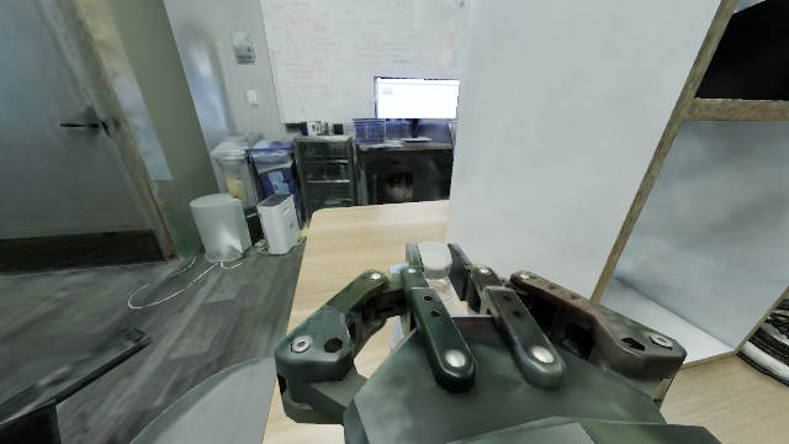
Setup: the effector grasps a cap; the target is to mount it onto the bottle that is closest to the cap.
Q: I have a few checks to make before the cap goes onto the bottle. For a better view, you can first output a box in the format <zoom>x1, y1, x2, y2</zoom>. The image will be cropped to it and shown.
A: <zoom>360, 200, 490, 330</zoom>
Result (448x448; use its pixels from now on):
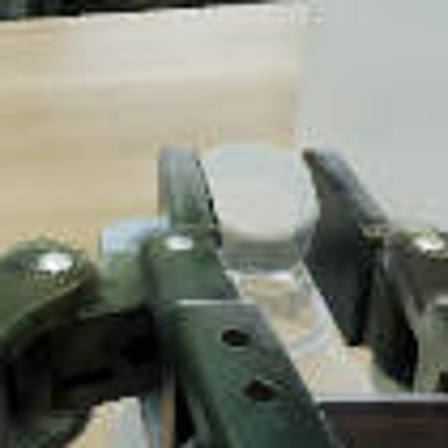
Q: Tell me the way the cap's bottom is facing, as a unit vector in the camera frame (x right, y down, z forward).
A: [-0.03, 0.76, 0.65]
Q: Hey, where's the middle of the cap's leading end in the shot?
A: (248, 222)
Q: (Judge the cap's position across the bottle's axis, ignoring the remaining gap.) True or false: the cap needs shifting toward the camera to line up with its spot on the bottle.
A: False
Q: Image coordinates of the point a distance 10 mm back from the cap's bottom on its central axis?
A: (255, 189)
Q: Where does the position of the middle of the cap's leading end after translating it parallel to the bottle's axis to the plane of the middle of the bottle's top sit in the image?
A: (244, 269)
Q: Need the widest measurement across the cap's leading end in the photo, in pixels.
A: 129
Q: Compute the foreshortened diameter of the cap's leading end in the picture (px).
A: 97
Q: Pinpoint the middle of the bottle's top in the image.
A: (265, 264)
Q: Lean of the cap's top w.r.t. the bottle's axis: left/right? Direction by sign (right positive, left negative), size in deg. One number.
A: 4
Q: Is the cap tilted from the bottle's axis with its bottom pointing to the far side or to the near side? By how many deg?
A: 16° to the far side
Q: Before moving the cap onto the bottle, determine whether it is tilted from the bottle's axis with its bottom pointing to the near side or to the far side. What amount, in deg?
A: 16° to the far side
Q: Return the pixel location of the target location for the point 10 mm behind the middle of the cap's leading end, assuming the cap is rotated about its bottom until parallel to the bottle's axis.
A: (252, 179)
